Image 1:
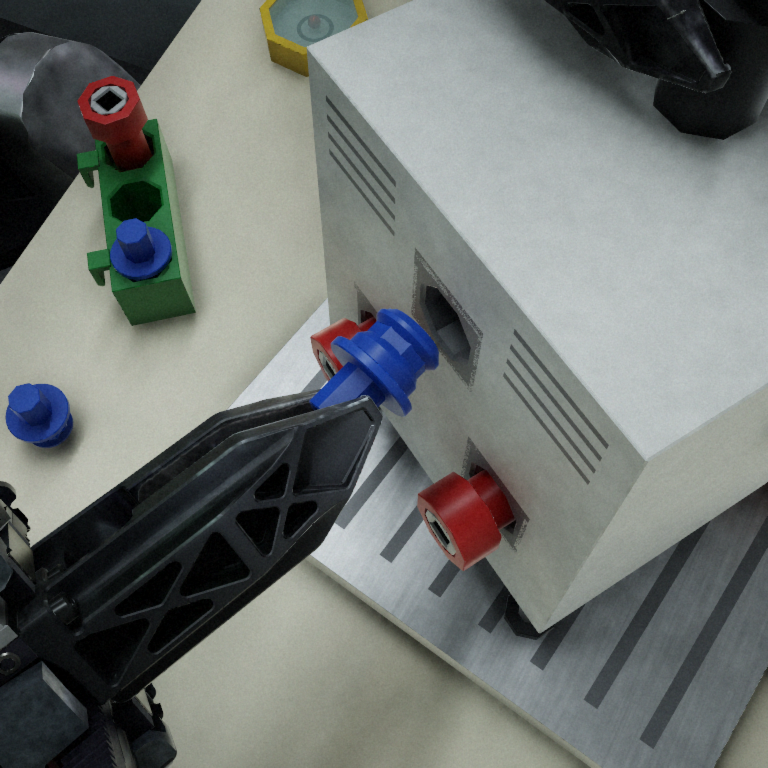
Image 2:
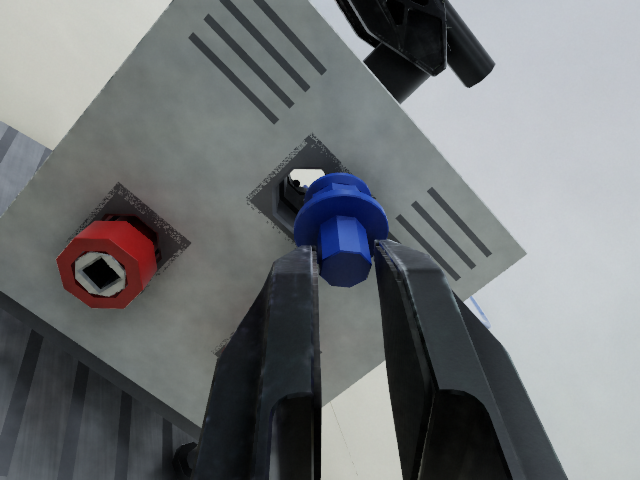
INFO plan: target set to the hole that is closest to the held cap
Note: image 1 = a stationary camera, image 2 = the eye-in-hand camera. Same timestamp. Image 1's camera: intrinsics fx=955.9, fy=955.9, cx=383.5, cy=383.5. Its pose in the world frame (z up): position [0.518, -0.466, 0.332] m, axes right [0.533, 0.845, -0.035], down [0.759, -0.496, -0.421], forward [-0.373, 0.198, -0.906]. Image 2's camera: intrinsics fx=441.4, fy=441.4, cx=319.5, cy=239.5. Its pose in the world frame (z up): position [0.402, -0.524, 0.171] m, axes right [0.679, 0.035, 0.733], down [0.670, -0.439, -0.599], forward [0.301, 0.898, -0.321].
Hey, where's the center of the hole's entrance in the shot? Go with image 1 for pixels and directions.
(444, 323)
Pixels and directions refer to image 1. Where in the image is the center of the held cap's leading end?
(415, 332)
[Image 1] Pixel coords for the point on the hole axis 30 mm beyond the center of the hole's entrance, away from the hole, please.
(335, 383)
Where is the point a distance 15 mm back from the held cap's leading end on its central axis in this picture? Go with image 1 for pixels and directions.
(368, 379)
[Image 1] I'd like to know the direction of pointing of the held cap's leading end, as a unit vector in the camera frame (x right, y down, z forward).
[0.69, -0.70, 0.17]
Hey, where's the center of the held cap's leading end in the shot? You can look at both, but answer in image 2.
(337, 197)
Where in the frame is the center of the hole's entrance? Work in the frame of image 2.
(307, 200)
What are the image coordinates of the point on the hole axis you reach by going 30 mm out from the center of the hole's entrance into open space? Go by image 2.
(305, 242)
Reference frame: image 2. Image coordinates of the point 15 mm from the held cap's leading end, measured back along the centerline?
(341, 233)
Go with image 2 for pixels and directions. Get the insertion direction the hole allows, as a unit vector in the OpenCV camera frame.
[-0.01, -0.40, 0.92]
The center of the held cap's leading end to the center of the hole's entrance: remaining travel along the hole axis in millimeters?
10.4 mm
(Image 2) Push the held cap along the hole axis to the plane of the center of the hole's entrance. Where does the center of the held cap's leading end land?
(335, 186)
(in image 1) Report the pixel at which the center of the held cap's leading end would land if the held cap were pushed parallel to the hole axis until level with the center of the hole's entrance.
(453, 311)
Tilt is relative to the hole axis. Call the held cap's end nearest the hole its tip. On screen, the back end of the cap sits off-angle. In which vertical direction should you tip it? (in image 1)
Up
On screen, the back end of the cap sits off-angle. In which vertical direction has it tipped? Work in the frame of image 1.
Down
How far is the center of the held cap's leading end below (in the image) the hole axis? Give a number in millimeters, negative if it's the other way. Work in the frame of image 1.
-1.6
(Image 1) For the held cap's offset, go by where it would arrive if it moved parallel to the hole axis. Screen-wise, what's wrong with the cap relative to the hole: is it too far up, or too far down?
It's too far up on the screen.
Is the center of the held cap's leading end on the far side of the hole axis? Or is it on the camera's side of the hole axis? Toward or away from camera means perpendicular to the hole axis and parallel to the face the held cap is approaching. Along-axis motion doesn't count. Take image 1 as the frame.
Camera's side
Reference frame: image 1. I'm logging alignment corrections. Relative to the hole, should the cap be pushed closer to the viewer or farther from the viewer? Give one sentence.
It should be pushed farther from the viewer.
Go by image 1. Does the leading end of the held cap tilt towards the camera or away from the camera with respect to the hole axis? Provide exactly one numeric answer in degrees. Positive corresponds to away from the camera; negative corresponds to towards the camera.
-4
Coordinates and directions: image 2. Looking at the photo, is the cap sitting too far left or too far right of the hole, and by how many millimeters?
Too far right, 8.4 mm
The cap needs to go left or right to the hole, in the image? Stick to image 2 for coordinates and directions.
Left
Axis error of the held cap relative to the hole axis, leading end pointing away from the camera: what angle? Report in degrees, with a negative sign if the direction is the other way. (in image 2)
-17
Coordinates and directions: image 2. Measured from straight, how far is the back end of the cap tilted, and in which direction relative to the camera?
17°, away from the camera
